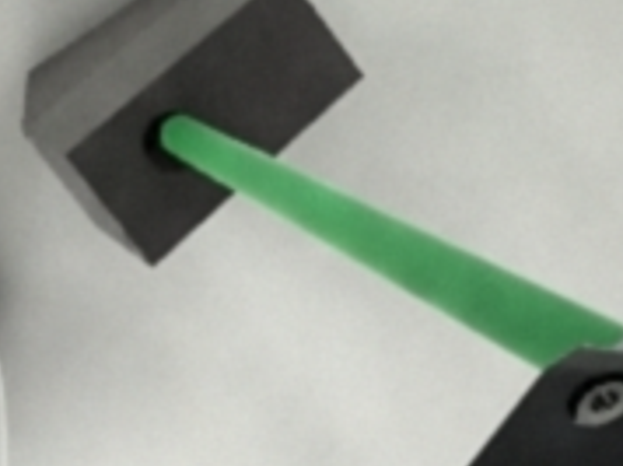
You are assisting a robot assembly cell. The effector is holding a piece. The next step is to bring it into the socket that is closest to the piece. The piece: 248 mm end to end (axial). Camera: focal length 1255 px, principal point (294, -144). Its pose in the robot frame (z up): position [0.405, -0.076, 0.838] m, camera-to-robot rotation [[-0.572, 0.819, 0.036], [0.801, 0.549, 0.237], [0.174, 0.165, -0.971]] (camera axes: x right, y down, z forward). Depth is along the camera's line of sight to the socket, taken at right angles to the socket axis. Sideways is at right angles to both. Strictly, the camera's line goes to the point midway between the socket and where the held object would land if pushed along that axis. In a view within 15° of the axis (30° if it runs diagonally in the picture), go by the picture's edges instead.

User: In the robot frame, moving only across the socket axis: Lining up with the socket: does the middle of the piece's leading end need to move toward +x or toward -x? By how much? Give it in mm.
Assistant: 2 mm +x
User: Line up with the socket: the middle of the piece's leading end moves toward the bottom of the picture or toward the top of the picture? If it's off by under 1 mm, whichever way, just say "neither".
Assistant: down
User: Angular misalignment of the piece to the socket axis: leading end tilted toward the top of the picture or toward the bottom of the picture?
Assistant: up
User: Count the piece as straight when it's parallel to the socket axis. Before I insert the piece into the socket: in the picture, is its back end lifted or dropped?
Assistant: Dropped
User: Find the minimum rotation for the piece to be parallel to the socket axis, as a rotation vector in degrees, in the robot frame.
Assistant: [2, -3, 1]
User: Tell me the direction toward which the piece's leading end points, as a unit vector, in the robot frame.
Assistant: [0.29, -0.04, -0.96]
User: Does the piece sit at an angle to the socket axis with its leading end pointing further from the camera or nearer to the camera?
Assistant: nearer
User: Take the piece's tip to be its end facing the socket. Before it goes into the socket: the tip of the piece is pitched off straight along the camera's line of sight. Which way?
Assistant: Toward the lens
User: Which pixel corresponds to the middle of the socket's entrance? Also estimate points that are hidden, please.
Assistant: (172, 141)
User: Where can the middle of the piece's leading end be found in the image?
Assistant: (179, 134)
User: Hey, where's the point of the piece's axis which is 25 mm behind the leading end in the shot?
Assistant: (217, 154)
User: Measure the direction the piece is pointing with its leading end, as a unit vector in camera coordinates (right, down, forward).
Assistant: [-0.37, 0.06, 0.93]
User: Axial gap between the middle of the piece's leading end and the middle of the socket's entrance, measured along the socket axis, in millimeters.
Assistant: Unclear from this far: roughly 0 to 16 mm. A closer look would settle it.
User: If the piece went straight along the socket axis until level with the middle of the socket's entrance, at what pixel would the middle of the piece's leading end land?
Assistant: (175, 133)
